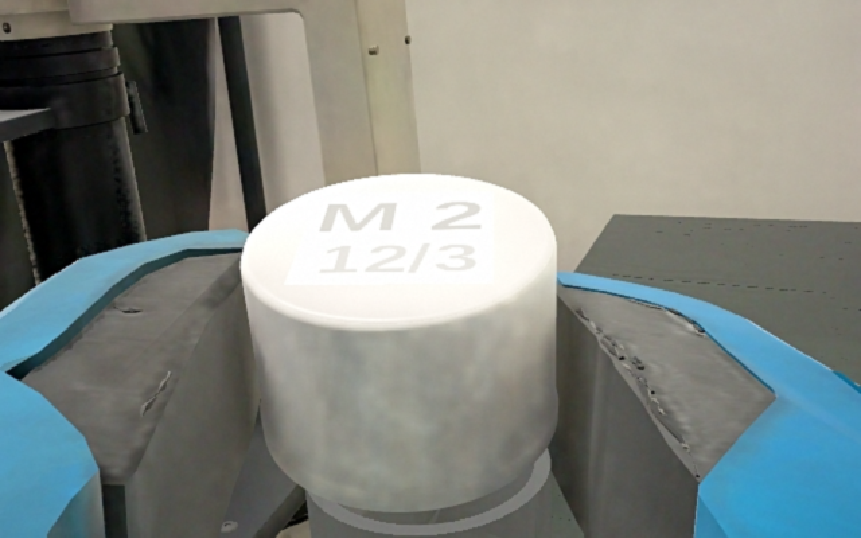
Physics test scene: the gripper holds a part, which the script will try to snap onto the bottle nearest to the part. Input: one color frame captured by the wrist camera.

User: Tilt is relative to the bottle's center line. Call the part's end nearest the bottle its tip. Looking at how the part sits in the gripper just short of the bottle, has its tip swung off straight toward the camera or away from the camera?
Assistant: Its tip has swung 11.1° away from the camera.

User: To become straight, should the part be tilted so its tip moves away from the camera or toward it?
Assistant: It should be tilted so its tip moves toward the camera.

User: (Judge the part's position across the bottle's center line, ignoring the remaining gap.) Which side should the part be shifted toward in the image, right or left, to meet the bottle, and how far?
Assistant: Right, 2 mm

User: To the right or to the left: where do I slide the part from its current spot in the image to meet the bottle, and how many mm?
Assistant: To the right, 2 mm

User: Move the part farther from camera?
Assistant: No
